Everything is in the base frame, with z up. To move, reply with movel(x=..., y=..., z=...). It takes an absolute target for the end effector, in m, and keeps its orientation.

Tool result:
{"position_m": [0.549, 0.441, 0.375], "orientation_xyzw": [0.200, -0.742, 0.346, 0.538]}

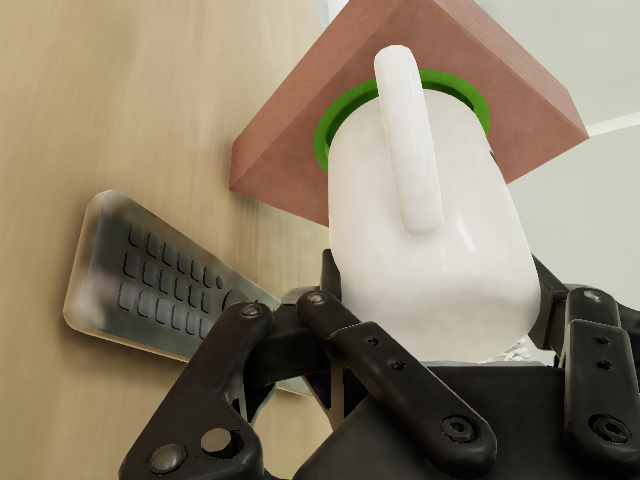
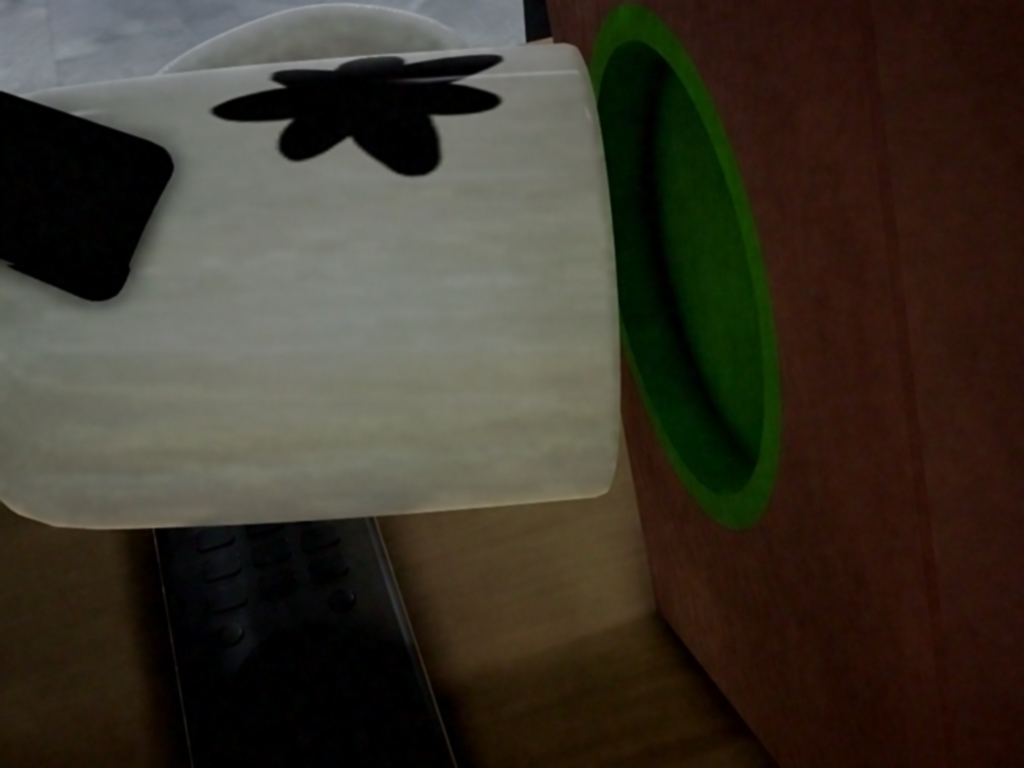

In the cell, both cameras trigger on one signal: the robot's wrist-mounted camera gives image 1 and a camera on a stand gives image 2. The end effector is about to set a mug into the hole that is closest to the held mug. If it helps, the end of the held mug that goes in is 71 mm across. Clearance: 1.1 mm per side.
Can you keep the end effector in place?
movel(x=0.549, y=0.441, z=0.375)
